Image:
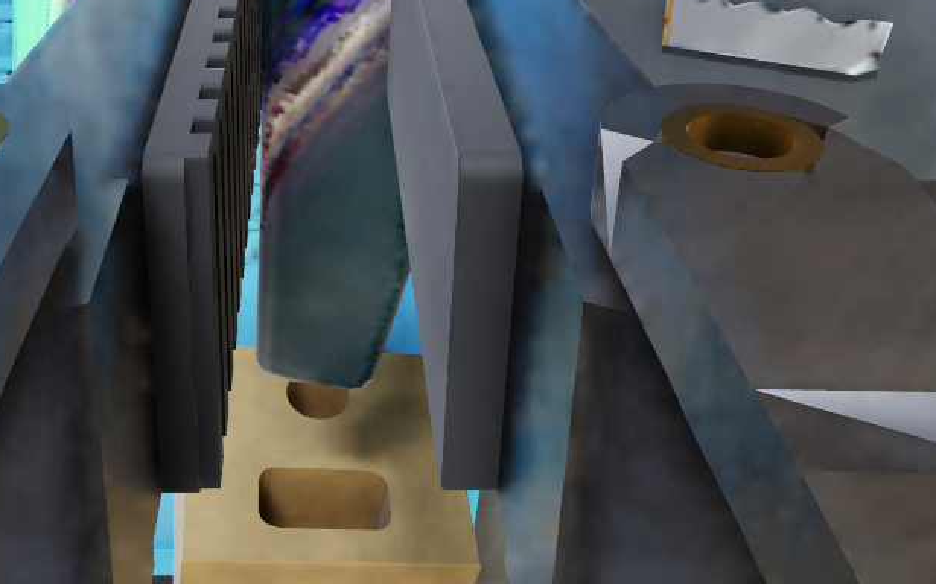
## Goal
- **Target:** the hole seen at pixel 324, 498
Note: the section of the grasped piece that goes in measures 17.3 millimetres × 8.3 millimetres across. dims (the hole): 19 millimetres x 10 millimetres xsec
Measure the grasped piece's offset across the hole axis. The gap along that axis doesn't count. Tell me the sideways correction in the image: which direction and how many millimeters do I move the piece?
Right, 3 mm

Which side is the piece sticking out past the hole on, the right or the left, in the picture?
left

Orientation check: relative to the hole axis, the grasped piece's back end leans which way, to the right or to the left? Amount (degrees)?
8° left

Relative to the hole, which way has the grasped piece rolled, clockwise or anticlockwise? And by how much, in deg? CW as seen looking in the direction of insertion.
5° clockwise

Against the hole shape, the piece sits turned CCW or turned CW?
CW

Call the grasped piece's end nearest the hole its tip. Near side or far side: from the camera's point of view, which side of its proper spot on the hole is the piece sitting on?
Near side

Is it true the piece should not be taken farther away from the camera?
No

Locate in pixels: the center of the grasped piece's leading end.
(328, 370)

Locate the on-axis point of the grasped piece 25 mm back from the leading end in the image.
(328, 215)

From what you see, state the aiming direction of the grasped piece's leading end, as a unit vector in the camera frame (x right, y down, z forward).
[-0.01, 0.82, 0.58]

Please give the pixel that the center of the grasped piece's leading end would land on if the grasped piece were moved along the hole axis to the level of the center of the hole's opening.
(296, 529)
